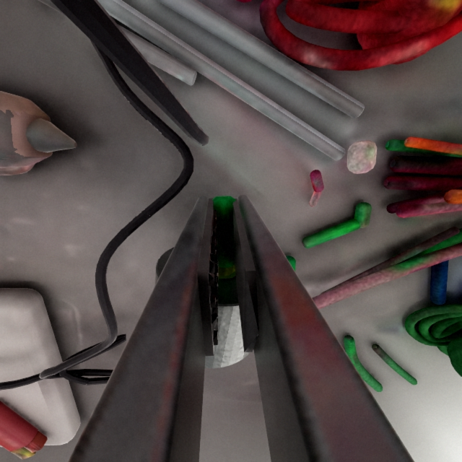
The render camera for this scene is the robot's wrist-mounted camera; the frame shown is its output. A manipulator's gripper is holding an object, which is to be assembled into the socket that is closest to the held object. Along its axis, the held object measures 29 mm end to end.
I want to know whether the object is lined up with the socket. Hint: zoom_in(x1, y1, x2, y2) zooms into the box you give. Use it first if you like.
zoom_in(140, 150, 300, 310)
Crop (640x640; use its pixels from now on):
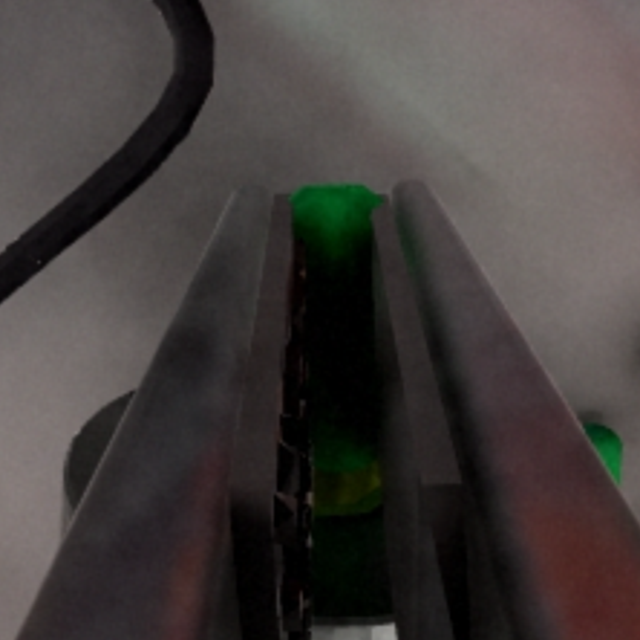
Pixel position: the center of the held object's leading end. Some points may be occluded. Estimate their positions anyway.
[341, 461]
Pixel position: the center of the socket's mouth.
[306, 463]
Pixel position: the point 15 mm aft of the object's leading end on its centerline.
[337, 321]
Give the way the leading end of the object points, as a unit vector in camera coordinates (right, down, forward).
[0.03, 0.98, 0.21]
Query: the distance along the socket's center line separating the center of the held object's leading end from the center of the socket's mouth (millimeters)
2.7
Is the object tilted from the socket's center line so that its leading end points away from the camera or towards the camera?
Towards
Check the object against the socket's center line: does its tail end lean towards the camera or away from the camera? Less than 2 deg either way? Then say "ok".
Away
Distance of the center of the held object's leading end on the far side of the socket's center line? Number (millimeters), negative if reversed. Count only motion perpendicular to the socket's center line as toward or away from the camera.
-3.0
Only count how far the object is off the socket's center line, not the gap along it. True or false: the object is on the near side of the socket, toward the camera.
True
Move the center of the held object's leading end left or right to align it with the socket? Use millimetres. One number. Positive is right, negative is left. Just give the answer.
-3.7
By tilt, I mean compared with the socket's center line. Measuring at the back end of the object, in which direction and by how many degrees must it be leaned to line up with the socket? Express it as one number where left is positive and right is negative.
-11°
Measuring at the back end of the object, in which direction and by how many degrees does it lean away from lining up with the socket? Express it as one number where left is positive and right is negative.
+11°
